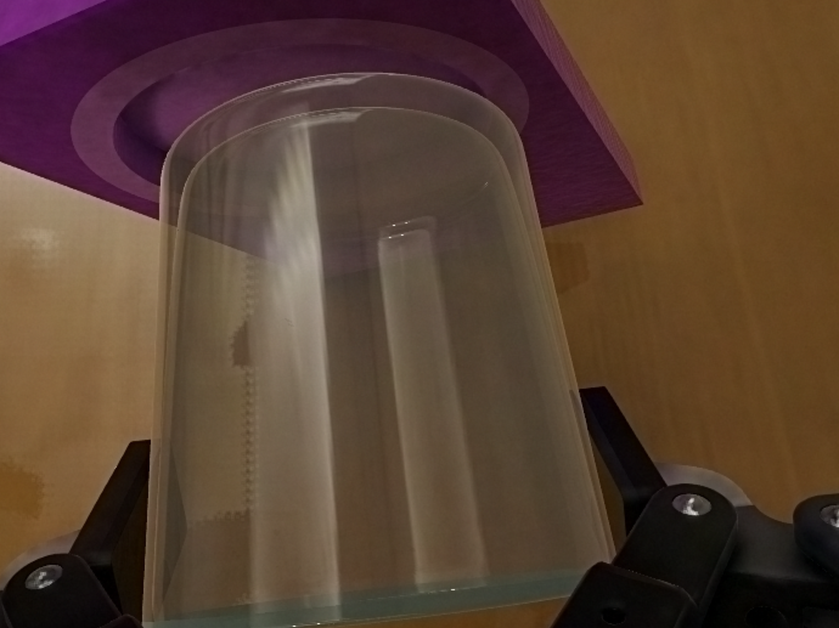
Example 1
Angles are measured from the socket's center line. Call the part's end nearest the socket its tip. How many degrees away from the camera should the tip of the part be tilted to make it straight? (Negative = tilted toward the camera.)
-4°
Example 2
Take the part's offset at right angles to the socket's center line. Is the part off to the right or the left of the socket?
It's off to the right.
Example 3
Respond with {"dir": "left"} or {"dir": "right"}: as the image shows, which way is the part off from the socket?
{"dir": "right"}
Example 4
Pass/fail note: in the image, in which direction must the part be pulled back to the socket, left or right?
Left
